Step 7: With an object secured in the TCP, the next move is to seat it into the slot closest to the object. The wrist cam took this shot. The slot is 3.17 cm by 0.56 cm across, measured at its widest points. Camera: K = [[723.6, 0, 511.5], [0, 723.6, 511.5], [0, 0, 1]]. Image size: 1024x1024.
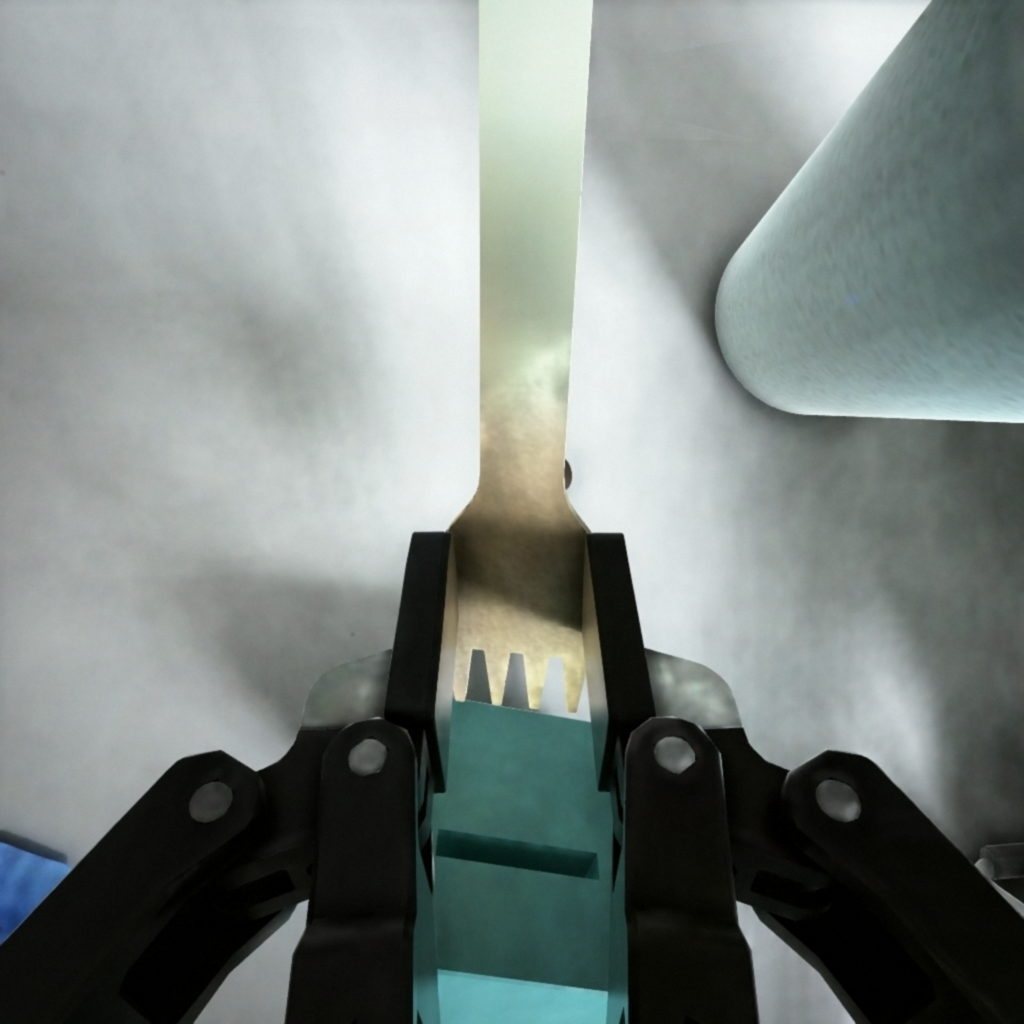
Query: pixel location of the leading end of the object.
(515, 703)
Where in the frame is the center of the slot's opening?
(518, 854)
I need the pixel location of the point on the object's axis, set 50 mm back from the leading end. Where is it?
(521, 485)
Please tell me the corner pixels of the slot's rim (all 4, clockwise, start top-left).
(438, 828), (597, 853), (599, 880), (435, 855)
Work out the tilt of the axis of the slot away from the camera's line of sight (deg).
35 deg
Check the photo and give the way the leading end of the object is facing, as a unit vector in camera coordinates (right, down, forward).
[-0.02, 0.87, 0.49]
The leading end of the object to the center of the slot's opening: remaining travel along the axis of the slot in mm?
16.6 mm
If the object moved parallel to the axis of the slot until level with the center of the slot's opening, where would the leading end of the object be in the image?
(497, 756)
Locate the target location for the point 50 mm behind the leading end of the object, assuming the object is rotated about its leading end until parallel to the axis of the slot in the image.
(585, 498)
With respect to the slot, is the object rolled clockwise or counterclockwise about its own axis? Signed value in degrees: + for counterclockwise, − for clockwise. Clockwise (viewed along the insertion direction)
-7
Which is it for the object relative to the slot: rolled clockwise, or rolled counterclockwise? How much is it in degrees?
Clockwise, 7 deg
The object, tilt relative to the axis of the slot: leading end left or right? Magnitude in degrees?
Right, 13 deg
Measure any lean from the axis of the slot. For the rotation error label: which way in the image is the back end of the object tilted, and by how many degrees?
Left, 13°
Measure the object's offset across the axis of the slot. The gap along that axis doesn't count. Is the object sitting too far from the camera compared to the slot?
Yes
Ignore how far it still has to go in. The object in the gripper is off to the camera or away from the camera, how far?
Away from the camera, 19.8 mm.
